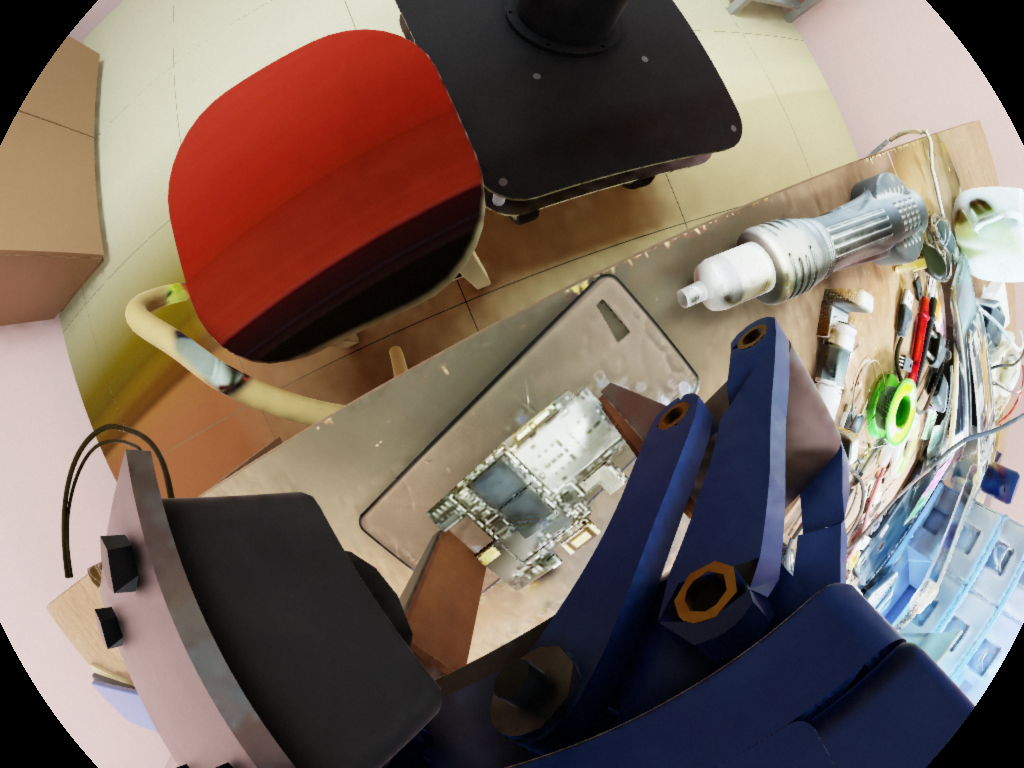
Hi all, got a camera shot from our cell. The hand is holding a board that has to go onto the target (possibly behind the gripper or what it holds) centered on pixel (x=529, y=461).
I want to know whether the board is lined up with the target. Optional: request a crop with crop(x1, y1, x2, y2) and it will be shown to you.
crop(300, 198, 870, 768)
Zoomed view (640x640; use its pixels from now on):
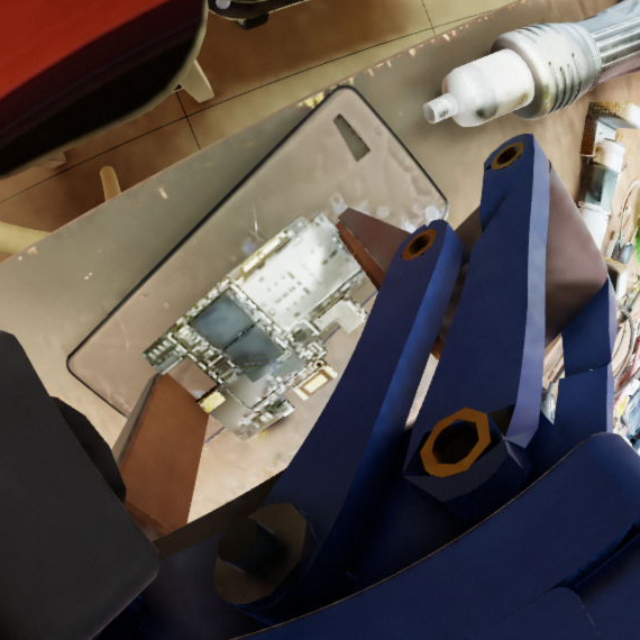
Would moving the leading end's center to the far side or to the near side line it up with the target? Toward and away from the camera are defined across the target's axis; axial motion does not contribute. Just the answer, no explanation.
Far side
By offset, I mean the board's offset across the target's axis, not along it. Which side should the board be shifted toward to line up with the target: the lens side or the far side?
the far side
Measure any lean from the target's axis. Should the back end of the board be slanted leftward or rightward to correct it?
It should be slanted rightward.
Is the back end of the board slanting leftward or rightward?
It slants leftward.
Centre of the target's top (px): [258, 296]
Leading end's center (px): [274, 338]
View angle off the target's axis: 24 degrees
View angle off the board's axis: 30 degrees
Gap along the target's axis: 40.9 mm
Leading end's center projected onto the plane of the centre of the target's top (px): [255, 287]
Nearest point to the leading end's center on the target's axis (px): [277, 348]
